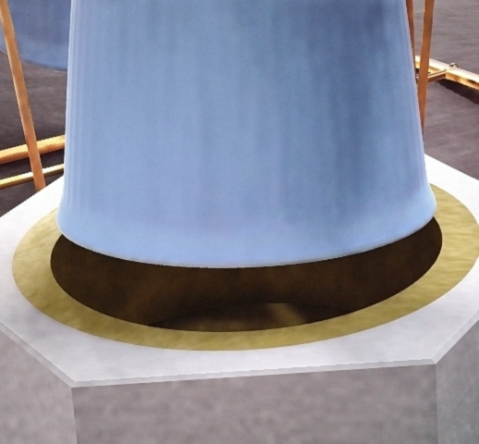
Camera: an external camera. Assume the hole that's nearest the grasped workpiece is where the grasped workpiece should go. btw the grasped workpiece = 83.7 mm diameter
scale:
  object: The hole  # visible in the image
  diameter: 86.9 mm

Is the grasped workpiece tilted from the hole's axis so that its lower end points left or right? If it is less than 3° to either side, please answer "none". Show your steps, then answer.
Lower end at (245, 212)
30 mm back along its center line: (240, 79)
If it were straight, that would be at (237, 84)
The difference has a component of 3.9 px right
At about 4.63 px/mm, that's 3.9 / 4.63 = 0.8 mm
Its top leans asin(0.8 / 30) = 2° that way, so its lower end points left
Answer: none
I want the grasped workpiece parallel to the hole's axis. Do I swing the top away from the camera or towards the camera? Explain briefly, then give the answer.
If it were straight, the grasped workpiece would be seen about 67° from end-on
It's seen about 74° from end-on
Its top leans 74 - 67 = 7° away from the camera, so its lower end points towards the camera
Answer: towards
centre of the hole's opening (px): (245, 244)
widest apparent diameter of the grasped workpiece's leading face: 380 px
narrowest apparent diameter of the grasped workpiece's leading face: 104 px
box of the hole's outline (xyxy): [50, 169, 441, 331]
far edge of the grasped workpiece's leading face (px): (241, 164)
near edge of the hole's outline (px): (251, 331)
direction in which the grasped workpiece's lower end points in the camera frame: [0.04, 0.96, 0.28]
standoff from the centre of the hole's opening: 7.8 mm
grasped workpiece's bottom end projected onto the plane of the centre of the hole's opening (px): (247, 244)
